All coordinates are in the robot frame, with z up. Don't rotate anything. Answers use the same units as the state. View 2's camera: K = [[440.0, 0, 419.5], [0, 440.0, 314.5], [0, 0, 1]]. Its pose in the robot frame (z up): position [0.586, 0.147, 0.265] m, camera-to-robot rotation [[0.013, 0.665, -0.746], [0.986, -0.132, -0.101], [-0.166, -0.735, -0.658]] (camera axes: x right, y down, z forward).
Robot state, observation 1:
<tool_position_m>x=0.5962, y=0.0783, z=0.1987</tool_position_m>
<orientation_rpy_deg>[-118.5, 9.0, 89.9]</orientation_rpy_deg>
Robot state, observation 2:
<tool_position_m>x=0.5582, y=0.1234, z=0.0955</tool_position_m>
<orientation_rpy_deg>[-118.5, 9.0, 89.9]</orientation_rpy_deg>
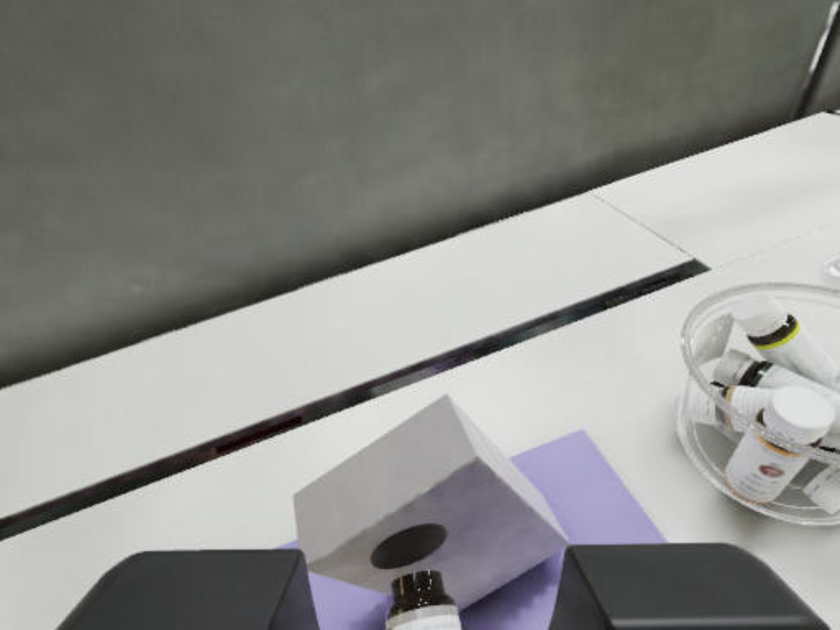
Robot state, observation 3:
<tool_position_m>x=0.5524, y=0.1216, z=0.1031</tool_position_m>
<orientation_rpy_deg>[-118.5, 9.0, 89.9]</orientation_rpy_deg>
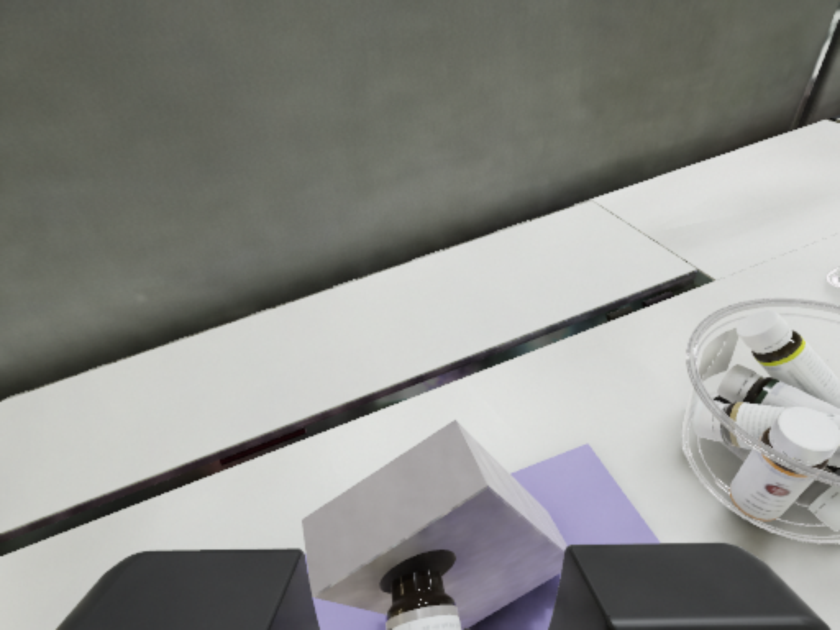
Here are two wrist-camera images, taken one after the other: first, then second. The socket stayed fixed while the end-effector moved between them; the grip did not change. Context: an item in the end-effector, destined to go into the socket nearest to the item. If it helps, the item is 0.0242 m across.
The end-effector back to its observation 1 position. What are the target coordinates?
x=0.5962, y=0.0783, z=0.1987
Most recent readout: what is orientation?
[-118.5, 9.0, 89.9]
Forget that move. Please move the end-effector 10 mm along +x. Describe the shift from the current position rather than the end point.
x=0.0100, y=0.0000, z=0.0000
